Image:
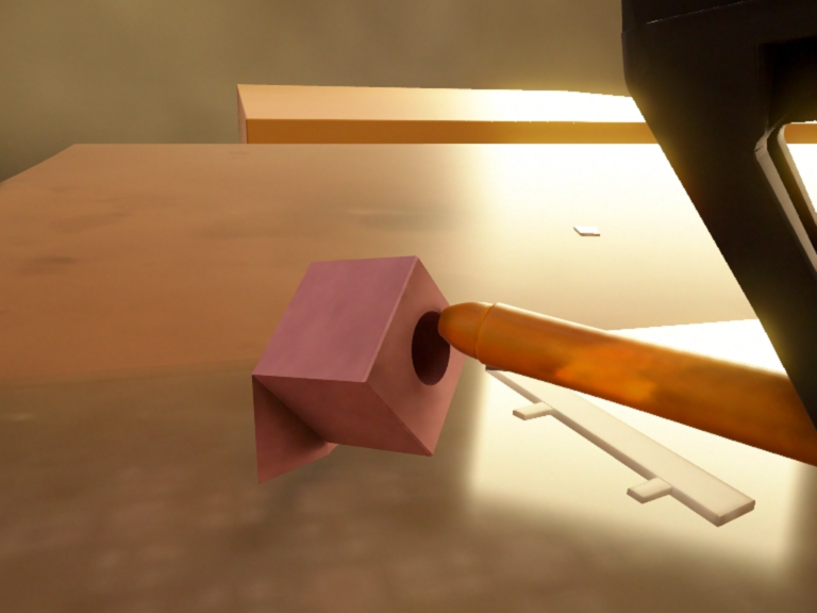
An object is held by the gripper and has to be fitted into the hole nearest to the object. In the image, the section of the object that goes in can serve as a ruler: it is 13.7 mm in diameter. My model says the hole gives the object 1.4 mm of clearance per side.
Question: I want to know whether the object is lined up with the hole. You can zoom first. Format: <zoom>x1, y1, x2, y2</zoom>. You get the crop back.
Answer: <zoom>330, 110, 680, 460</zoom>
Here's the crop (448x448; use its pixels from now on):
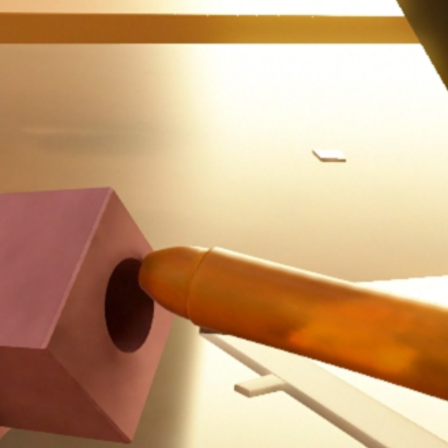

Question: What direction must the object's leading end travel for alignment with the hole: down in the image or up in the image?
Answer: down

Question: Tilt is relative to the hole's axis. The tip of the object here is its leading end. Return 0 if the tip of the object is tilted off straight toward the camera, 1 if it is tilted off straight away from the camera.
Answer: 0

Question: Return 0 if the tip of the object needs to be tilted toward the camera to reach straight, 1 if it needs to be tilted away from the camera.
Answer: 1

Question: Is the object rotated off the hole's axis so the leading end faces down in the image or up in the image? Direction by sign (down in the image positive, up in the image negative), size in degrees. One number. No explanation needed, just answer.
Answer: -14

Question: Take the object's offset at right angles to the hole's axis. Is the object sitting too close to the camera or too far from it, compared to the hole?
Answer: Too far

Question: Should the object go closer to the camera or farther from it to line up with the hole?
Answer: Closer
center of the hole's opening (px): (130, 305)
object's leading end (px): (146, 270)
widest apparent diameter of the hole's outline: 95 px
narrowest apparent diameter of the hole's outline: 49 px
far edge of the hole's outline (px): (154, 304)
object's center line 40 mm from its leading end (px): (376, 333)
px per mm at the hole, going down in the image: 5.8
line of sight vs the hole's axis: 59°
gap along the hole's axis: 2 mm
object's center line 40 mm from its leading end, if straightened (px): (378, 271)
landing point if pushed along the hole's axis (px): (139, 270)
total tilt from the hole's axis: 14°
